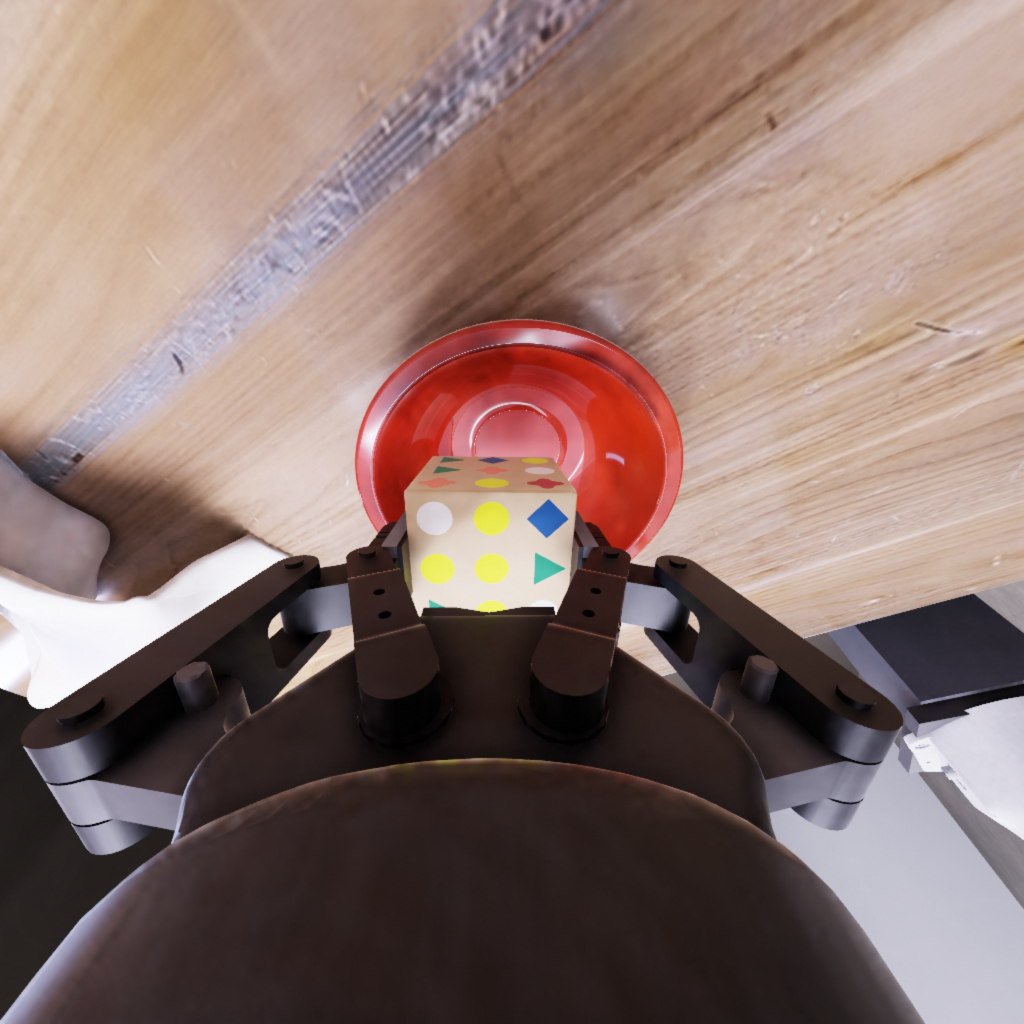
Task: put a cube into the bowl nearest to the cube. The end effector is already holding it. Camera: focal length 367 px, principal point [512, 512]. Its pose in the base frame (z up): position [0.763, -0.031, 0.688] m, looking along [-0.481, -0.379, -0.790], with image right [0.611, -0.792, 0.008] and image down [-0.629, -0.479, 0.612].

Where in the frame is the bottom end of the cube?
[493, 512]
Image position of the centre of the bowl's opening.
[519, 497]
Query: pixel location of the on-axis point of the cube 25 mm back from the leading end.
[492, 533]
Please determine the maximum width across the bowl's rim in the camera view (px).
293
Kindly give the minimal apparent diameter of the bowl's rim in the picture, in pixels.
245
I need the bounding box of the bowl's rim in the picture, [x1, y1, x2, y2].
[372, 346, 665, 591]
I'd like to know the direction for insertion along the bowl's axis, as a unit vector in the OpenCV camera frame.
[-0.01, -0.61, 0.79]
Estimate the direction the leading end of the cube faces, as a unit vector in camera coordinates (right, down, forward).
[-0.04, -0.34, 0.94]
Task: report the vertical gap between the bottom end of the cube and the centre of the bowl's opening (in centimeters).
1.2
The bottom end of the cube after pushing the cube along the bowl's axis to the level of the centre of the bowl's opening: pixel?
[493, 498]
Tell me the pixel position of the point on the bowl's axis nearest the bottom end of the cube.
[519, 512]
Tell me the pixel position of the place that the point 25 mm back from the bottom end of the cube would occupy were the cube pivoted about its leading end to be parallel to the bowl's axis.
[491, 547]
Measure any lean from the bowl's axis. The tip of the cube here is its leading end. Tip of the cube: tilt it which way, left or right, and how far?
2° to the right
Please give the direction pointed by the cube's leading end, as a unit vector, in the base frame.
[-0.26, -0.16, -0.95]
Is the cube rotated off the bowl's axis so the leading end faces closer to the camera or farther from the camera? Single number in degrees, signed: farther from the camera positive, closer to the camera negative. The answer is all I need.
+18
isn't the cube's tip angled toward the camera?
no
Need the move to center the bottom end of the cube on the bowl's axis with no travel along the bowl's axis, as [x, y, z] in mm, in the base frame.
[8.3, -10.2, 0.0]
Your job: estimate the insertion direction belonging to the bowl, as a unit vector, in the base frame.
[0.00, 0.00, -1.00]
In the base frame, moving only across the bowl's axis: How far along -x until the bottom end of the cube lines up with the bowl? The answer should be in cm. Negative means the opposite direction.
-0.8
